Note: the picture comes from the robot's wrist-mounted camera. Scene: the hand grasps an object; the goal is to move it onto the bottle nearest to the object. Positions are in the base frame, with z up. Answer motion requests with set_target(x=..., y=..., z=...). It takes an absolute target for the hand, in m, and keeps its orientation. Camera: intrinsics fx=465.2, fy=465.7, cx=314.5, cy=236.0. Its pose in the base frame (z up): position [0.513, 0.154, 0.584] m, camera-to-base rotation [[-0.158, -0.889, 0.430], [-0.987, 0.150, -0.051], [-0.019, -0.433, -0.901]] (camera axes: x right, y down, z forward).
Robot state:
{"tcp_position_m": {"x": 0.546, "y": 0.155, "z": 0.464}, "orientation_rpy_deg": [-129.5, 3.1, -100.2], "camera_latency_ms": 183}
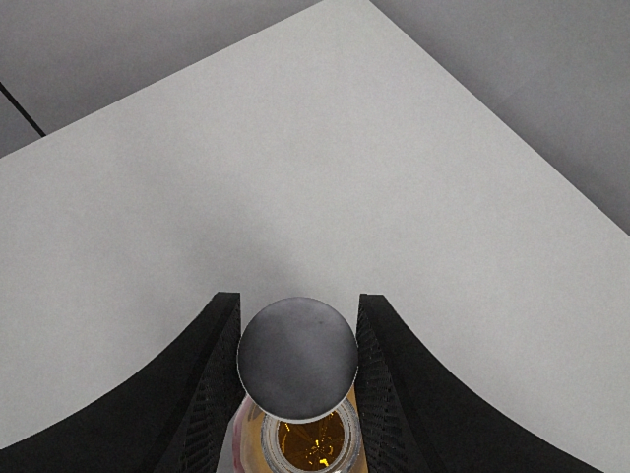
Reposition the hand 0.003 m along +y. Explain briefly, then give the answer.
Now at {"x": 0.546, "y": 0.155, "z": 0.464}
Move by {"x": 0.000, "y": 0.003, "z": 0.000}
x: 0.546 + 0.000 = 0.546
y: 0.155 + 0.003 = 0.158
z: 0.464 + 0.000 = 0.464
So: set_target(x=0.546, y=0.158, z=0.464)
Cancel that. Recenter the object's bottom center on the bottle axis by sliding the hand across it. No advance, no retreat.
set_target(x=0.530, y=0.155, z=0.464)
